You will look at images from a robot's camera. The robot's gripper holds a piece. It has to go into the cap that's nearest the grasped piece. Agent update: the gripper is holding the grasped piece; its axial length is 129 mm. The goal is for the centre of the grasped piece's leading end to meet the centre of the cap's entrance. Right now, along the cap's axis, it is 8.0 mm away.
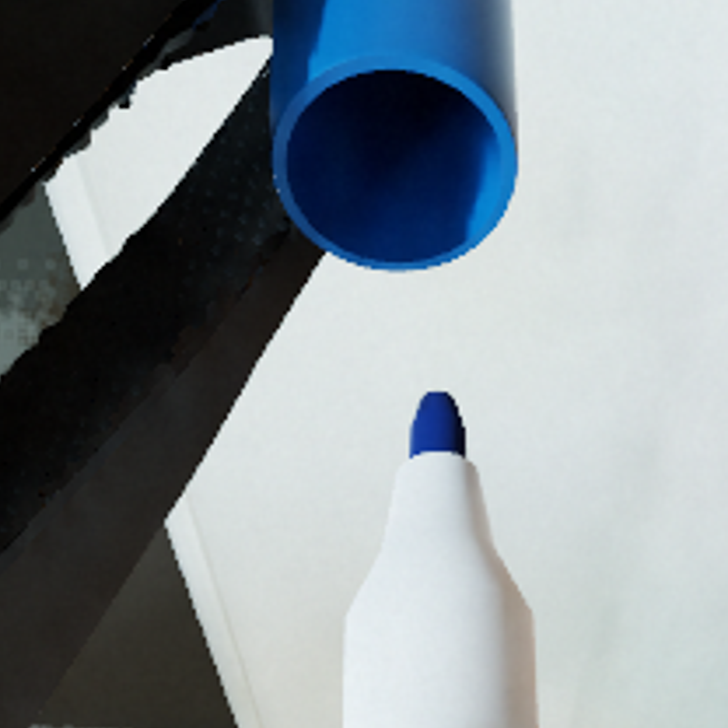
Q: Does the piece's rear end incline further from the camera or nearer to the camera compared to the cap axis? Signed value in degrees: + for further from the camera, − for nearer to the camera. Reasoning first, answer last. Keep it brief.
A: Leading end at x=437, y=393
20 mm back along its center line: x=439, y=659
If it were straight, that would be at x=441, y=662
The difference has a component of 2.5 px nearer to the camera
At about 5.29 px/mm, that's 2.5 / 5.29 = 0.5 mm
Its rear end leans asin(0.5 / 20) = 1° that way, so its leading end points further from the camera
Final answer: -1

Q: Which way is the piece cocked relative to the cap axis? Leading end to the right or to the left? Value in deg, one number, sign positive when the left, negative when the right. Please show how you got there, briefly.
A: Leading end at x=437, y=393
20 mm back along its center line: x=439, y=659
If it were straight, that would be at x=441, y=662
The difference has a component of 2.1 px to the left
At about 14.74 px/mm, that's 2.1 / 14.74 = 0.1 mm
Its rear end leans asin(0.1 / 20) = 0° that way
Final answer: 0

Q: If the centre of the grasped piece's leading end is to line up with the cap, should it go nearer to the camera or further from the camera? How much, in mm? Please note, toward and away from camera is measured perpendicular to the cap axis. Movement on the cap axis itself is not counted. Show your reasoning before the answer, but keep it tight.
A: Leading end at x=437, y=393, cap at x=395, y=177
Gap along the axis ≈ 8.0 mm
Pushed straight in, it lands at x=435, y=293
Its miss has a component of 115.2 px further from the camera
Scale that way ≈ 12.05 px/mm
Offset = 115.2 / 12.05 = 9.6 mm
Final answer: nearer, 9.6 mm

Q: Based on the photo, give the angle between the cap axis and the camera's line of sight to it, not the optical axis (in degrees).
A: 45 deg
